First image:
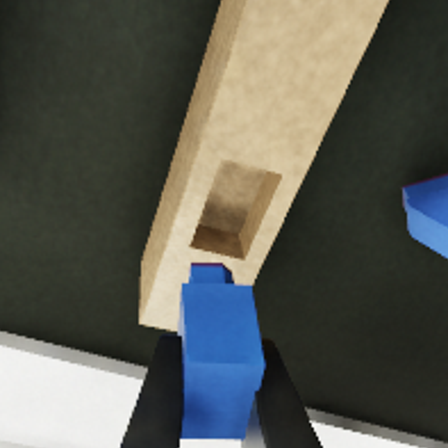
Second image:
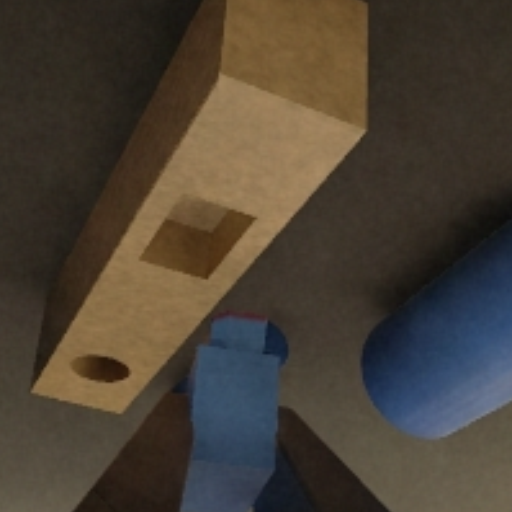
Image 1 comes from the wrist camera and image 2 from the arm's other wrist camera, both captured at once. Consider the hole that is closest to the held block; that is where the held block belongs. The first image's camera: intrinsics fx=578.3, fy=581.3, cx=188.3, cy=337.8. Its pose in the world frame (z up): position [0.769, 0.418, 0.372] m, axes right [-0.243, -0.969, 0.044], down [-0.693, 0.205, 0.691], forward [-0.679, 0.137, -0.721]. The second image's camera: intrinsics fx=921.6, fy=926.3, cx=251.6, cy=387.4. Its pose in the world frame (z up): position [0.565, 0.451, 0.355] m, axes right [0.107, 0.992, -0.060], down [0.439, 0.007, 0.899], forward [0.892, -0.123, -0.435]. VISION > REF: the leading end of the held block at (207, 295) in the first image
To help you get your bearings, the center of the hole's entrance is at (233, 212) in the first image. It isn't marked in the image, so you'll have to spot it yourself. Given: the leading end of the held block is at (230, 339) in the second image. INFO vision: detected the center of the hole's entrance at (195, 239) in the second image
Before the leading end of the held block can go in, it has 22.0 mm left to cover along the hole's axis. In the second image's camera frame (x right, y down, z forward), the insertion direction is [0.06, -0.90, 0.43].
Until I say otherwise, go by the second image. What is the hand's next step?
Tilt the held block's rear end 3° to the far side, pivoting on its leading end. Roll it 13° clockwise, as seen from its rear end. Shift the held block 7.5 mm left and 4.8 mm to the far side. Then slide it straight in.
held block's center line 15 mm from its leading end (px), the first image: (212, 352)
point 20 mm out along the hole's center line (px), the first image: (244, 267)
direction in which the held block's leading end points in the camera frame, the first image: [-0.04, -0.73, 0.68]
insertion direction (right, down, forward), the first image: [-0.04, -0.69, 0.72]
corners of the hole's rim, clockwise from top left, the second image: (182, 192), (257, 217), (206, 280), (138, 259)
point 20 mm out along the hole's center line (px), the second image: (185, 338)
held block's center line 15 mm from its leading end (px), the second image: (224, 421)
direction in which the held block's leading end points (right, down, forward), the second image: [0.05, -0.87, 0.48]
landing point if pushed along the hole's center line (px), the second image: (239, 227)
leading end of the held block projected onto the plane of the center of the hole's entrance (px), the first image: (200, 233)
